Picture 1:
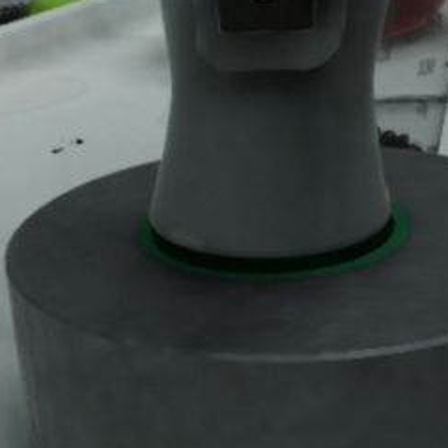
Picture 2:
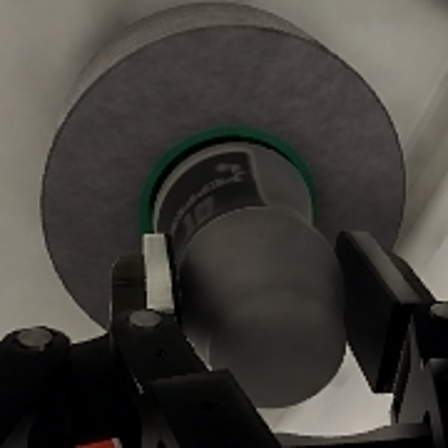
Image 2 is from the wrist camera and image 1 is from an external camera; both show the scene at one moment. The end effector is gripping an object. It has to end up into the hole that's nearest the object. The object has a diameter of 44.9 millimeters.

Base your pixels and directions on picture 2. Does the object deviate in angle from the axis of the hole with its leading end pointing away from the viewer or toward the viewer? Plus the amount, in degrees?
Away, 1°
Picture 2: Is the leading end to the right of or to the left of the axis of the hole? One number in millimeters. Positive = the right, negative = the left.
+1
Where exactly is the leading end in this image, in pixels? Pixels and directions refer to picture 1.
(265,212)
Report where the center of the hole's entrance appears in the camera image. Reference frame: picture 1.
(267,224)
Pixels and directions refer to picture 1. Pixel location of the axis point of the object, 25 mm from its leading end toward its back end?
(268,86)
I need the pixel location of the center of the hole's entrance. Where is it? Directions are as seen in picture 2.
(229,212)
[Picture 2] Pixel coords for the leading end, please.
(232,218)
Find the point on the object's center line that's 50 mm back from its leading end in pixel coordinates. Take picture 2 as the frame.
(264,309)
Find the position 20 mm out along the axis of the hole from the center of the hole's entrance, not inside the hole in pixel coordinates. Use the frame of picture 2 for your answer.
(239,244)
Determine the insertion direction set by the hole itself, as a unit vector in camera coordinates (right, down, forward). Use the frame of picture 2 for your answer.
[0.00, -0.36, 0.93]
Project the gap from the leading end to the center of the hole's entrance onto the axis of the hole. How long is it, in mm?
3 mm
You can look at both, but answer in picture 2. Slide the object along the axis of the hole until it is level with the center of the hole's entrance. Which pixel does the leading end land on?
(231,214)
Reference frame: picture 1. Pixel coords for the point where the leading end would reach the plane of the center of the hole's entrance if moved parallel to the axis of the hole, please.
(265,226)
